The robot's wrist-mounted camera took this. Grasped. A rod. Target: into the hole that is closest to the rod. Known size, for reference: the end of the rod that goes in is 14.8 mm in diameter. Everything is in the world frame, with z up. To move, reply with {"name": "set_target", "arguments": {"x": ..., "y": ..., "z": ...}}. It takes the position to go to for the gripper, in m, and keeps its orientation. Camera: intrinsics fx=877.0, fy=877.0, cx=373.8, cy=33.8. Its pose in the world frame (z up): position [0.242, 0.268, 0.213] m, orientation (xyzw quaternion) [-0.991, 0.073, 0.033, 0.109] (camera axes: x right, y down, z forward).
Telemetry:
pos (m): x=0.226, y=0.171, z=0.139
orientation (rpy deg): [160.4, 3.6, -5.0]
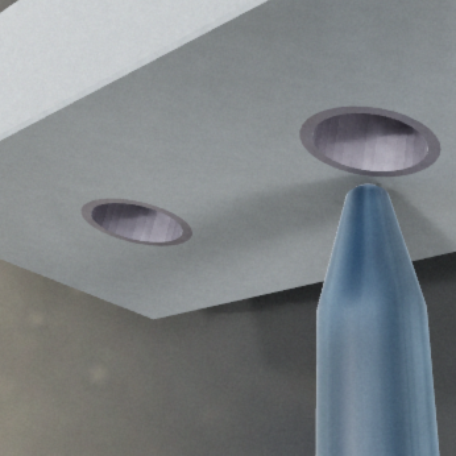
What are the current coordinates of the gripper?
x=0.226, y=0.171, z=0.139

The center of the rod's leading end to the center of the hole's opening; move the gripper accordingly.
{"name": "set_target", "arguments": {"x": 0.228, "y": 0.177, "z": 0.149}}

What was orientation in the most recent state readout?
[160.4, 3.6, -5.0]

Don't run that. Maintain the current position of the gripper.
{"name": "set_target", "arguments": {"x": 0.226, "y": 0.171, "z": 0.139}}
